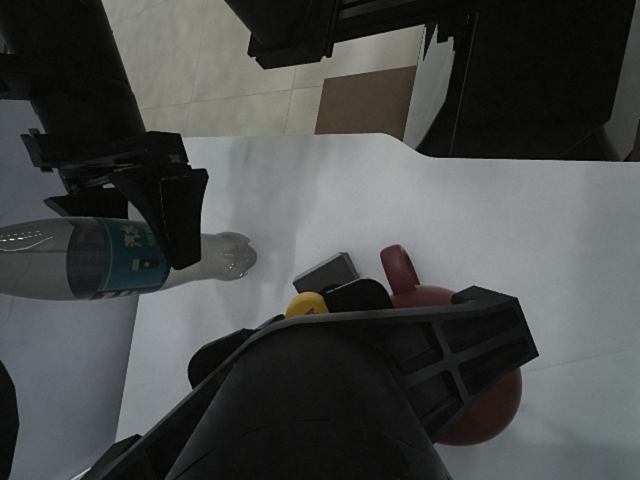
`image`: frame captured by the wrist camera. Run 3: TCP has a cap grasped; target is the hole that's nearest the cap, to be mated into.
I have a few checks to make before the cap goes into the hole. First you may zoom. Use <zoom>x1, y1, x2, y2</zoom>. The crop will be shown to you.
<zoom>210, 220, 380, 390</zoom>
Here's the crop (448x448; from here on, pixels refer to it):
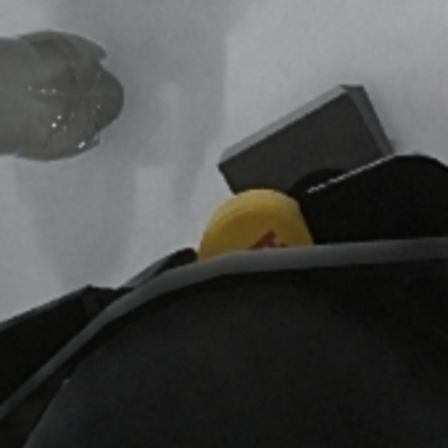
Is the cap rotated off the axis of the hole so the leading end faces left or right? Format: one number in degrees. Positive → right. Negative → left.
0
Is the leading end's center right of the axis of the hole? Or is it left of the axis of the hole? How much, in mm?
21.4 mm left
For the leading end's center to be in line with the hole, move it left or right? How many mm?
21.4 mm right
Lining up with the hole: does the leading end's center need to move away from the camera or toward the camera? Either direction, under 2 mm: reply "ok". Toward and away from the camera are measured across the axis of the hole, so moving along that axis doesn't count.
away
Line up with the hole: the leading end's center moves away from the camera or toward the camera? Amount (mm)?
5.2 mm away
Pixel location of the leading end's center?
x=260, y=247
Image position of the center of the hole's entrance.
x=329, y=217
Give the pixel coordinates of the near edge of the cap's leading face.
x=252, y=190
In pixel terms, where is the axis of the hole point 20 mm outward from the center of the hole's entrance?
x=336, y=237
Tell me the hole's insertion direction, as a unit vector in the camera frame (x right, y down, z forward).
[-0.03, -0.01, 1.00]
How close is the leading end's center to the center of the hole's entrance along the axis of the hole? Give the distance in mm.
Hard to tell from this far: roughly 19 to 40 mm. A closer look would help.
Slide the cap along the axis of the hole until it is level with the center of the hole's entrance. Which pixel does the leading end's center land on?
x=262, y=211
